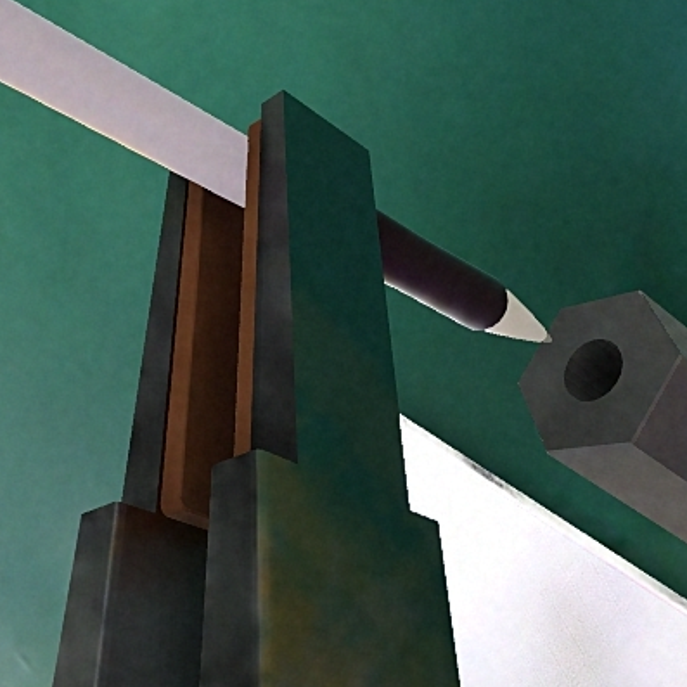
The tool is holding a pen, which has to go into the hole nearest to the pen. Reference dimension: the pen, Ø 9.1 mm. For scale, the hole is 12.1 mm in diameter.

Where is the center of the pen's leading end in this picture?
(550, 340)
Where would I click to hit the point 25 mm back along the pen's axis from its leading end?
(468, 295)
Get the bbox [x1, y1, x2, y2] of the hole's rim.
[564, 339, 622, 401]
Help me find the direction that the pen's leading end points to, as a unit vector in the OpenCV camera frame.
[0.70, 0.39, 0.60]
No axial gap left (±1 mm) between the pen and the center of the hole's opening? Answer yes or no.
no
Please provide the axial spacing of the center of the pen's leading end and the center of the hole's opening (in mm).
12.3
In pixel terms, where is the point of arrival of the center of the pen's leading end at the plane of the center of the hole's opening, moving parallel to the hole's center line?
(592, 370)
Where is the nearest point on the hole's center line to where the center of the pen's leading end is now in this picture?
(550, 339)
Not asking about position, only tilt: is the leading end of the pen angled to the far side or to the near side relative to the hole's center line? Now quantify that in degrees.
12.6 degrees to the far side
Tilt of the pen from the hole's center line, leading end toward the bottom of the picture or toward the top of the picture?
up
